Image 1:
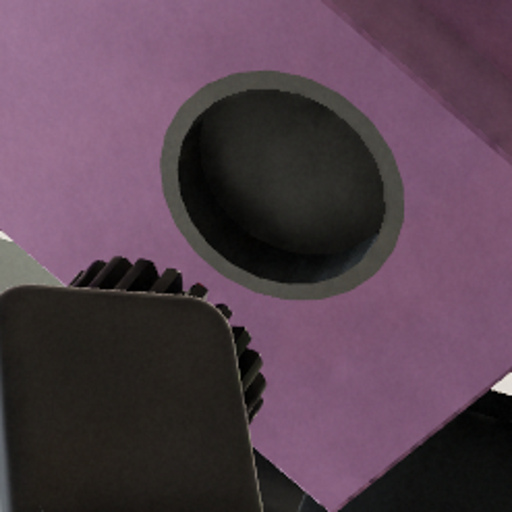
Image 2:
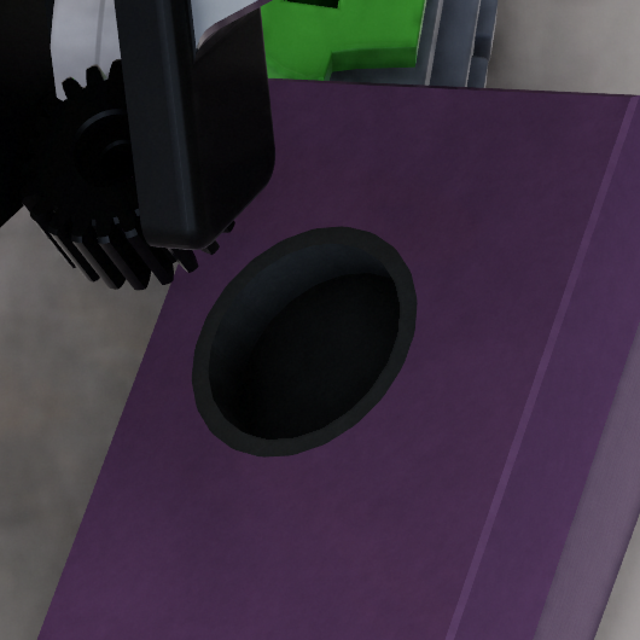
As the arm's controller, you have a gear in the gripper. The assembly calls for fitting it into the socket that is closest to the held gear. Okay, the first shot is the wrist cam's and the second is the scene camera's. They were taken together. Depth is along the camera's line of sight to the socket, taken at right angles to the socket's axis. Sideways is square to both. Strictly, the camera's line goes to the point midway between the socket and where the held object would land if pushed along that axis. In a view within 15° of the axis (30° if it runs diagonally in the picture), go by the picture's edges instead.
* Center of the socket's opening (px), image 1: (278, 189)
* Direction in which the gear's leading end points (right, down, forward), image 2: [0.26, 0.40, 0.88]
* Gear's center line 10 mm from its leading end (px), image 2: (116, 156)
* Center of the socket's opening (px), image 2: (303, 340)
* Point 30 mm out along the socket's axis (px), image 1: (179, 329)
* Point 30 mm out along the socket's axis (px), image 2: (161, 210)
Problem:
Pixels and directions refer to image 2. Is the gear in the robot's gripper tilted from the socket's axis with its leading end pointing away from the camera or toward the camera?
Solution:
Away
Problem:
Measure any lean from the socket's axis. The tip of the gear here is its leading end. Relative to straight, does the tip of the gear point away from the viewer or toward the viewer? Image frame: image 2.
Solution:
away
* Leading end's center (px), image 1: (167, 343)
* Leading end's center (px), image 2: (149, 200)
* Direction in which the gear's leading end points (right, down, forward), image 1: [0.50, -0.61, 0.62]
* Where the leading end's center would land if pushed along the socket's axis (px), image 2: (303, 342)
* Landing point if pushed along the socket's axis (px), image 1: (276, 189)
